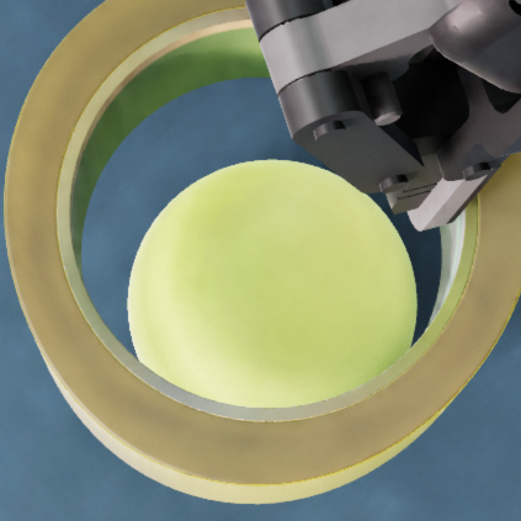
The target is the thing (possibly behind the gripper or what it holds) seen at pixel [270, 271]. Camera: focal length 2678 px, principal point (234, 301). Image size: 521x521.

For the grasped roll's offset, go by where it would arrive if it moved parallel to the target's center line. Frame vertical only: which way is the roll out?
Toward the top
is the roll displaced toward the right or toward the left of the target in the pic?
toward the left
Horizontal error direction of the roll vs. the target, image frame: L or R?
L
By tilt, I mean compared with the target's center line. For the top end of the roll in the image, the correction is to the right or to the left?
left
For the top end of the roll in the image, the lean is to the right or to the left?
right
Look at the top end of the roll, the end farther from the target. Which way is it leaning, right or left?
Right
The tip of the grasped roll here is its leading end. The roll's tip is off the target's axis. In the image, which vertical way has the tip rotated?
Up
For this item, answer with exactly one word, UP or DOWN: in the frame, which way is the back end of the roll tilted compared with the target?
DOWN
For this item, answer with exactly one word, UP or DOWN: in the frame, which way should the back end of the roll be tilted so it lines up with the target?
UP
